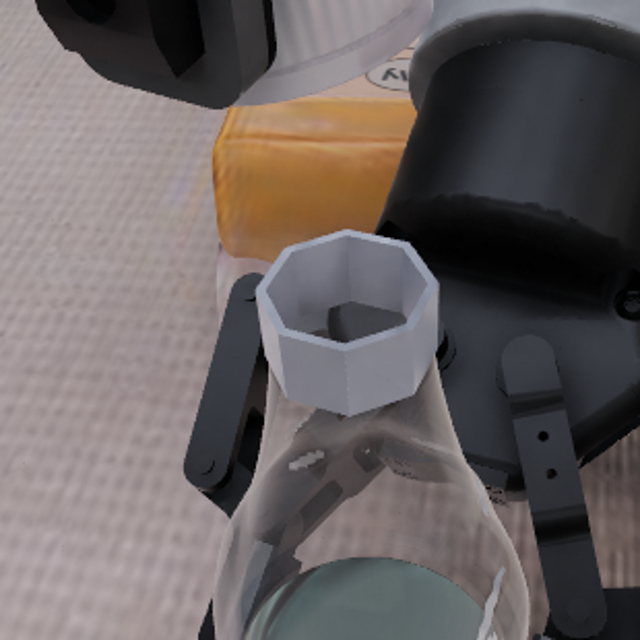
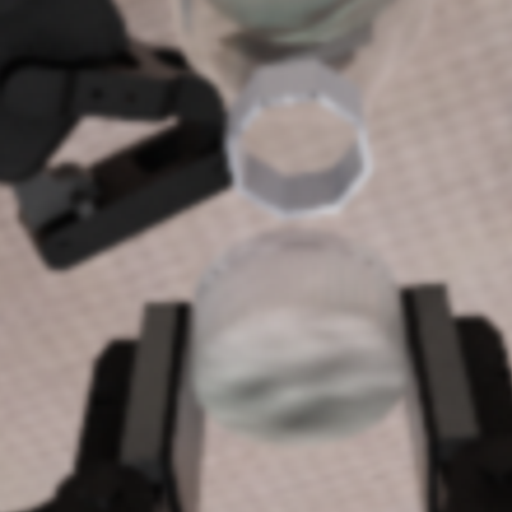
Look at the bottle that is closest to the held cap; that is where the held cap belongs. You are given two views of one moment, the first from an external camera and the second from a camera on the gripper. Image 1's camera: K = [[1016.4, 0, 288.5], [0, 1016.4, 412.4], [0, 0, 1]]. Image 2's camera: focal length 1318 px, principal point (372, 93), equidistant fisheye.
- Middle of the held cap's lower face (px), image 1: (303, 39)
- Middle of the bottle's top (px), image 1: (346, 286)
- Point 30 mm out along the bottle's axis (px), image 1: (334, 99)
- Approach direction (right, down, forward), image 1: [0.09, 0.67, 0.74]
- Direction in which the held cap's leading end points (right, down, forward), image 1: [0.28, 0.71, 0.65]
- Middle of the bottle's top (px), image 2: (299, 157)
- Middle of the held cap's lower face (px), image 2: (297, 300)
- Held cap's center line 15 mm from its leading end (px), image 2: (300, 377)
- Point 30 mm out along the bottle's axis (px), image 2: (299, 253)
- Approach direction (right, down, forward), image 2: [-0.05, -0.45, 0.89]
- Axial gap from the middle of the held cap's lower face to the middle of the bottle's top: 37 mm
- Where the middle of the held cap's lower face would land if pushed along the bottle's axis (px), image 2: (297, 178)
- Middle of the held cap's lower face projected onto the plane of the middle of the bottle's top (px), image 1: (323, 275)
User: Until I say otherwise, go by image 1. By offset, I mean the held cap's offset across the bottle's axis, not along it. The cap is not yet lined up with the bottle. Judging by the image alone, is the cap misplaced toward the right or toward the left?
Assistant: Toward the left
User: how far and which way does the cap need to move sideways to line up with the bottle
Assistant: 3 mm right
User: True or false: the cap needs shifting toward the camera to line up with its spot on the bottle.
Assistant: True
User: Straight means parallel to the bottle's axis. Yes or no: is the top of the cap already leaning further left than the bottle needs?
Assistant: yes
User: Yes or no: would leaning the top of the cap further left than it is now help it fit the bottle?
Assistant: no
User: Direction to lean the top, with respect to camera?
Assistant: Toward the camera.
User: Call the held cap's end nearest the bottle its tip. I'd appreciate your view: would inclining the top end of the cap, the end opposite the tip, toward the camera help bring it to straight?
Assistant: Yes
